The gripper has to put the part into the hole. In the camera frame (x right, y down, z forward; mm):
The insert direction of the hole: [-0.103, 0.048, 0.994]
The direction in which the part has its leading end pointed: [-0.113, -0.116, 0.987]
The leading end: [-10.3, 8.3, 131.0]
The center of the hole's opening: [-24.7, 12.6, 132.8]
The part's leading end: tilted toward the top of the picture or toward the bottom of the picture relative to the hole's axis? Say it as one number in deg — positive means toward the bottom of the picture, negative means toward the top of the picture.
-9.4

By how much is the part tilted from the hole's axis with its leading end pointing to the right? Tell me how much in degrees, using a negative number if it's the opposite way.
-0.7

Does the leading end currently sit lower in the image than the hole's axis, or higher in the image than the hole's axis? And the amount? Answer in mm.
Higher, 4 mm

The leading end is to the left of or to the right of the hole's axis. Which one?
Right
